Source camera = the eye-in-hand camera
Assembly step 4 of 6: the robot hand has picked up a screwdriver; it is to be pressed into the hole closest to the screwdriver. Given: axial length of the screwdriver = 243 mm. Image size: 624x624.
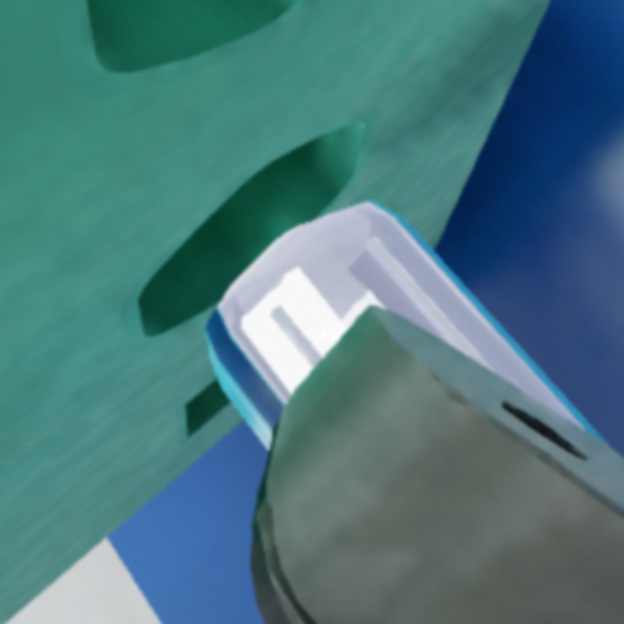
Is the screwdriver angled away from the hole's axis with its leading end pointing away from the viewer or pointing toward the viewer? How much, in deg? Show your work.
If it were straight, the screwdriver would be seen about 77° from end-on
It's seen about 71° from end-on
Its rear end leans 77 - 71 = 6° toward the viewer, so its leading end points away from the viewer
=> 6 deg away
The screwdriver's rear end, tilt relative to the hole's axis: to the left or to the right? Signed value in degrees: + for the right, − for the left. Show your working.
Leading end at (282, 265)
10 mm back along its center line: (348, 345)
If it were straight, that would be at (352, 345)
The difference has a component of 3.4 px to the left
At about 11.01 px/mm, that's 3.4 / 11.01 = 0.3 mm
Its rear end leans asin(0.3 / 10) = 2° that way, so its leading end points to the right
=> -2
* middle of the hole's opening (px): (255, 230)
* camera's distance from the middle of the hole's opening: 11.4 cm
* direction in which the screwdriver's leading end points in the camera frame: [-0.63, -0.67, 0.40]
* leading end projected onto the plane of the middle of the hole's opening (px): (252, 232)
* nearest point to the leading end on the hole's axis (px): (285, 264)
